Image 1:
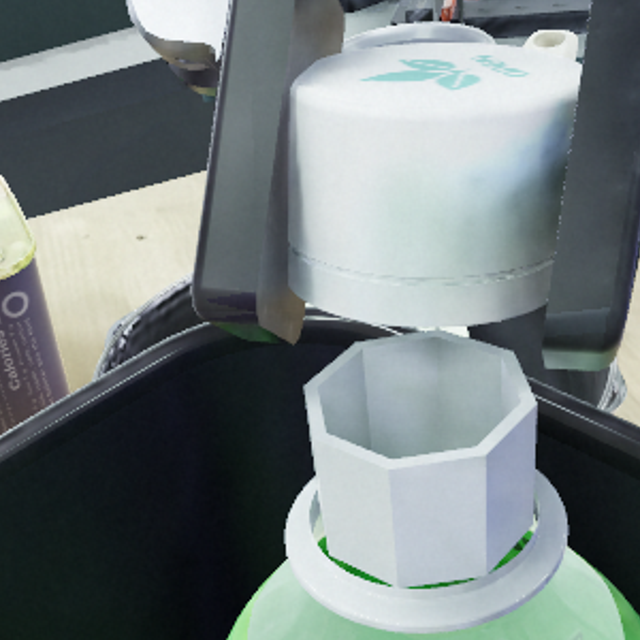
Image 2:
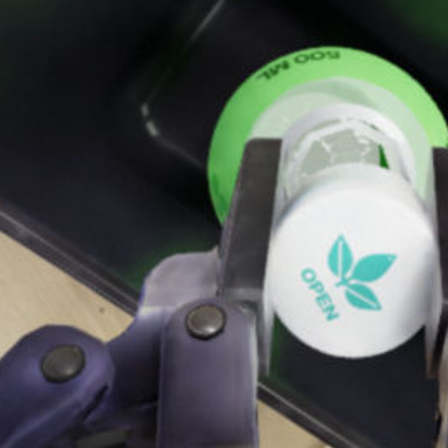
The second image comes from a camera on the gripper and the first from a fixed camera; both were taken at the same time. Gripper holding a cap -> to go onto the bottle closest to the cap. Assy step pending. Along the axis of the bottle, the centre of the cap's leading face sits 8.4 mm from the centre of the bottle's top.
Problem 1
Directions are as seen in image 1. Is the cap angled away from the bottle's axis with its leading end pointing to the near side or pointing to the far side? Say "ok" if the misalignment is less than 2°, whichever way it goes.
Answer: Near side
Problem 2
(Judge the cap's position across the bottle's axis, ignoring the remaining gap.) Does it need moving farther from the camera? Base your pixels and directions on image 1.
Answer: No.
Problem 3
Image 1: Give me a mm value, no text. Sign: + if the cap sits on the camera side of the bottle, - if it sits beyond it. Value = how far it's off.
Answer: -10.5
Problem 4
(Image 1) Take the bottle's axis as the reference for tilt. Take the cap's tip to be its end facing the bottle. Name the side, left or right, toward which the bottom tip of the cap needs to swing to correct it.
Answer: right
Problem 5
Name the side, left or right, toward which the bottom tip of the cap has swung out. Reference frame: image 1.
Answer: left
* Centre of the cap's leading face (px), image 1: [422, 272]
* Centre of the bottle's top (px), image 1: [415, 394]
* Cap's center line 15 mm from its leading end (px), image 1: [432, 131]
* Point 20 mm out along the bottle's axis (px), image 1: [405, 225]
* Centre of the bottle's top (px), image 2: [350, 180]
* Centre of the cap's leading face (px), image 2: [354, 239]
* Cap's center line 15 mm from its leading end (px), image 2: [355, 265]
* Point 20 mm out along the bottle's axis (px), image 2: [358, 186]
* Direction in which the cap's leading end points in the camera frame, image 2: [-0.07, -0.23, 0.97]
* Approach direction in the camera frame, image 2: [-0.15, -0.05, 0.99]
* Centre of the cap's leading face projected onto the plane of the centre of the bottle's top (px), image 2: [351, 234]
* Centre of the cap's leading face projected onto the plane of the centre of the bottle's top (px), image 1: [425, 337]
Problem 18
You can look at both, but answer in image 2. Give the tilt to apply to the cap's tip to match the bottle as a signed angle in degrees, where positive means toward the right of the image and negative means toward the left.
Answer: -4°
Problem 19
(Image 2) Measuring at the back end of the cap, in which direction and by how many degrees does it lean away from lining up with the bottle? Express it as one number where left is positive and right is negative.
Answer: +4°
